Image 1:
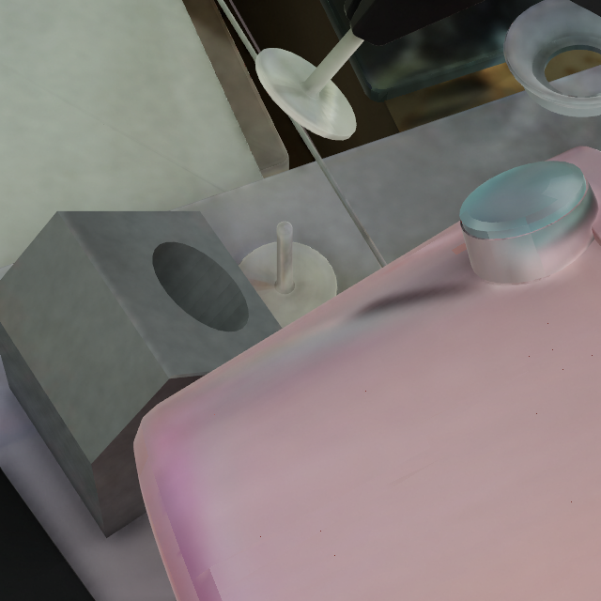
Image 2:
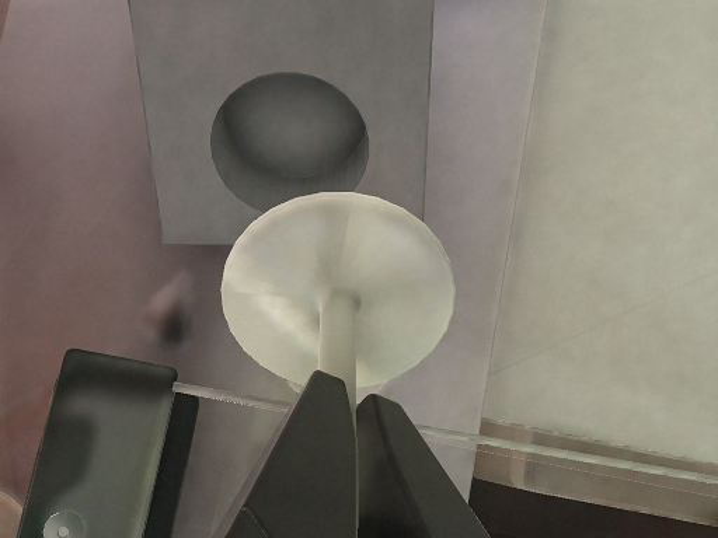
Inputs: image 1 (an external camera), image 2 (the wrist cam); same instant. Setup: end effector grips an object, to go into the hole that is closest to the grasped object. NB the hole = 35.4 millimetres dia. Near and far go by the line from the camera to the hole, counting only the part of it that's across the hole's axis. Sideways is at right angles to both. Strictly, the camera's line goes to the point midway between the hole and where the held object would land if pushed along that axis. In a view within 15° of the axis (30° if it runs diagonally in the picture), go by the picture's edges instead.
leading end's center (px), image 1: [303, 96]
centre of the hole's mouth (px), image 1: [201, 286]
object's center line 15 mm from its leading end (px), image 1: [336, 59]
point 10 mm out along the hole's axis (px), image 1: [220, 264]
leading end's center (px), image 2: [338, 293]
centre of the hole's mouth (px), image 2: [290, 148]
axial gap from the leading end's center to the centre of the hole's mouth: 69.0 mm
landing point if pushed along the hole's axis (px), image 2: [343, 116]
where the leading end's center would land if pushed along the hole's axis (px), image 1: [163, 256]

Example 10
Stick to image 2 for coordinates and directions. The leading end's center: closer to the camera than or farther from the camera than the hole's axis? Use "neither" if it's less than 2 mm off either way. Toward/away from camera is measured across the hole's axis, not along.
closer

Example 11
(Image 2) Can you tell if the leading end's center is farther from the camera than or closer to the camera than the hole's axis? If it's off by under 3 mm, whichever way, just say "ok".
closer

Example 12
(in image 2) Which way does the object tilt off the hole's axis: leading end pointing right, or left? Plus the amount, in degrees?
0.2° left

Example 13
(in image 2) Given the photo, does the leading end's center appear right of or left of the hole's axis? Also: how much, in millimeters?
11.1 mm right

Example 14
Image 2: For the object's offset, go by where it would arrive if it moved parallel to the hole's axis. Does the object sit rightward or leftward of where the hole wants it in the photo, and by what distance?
Rightward, 11.1 mm
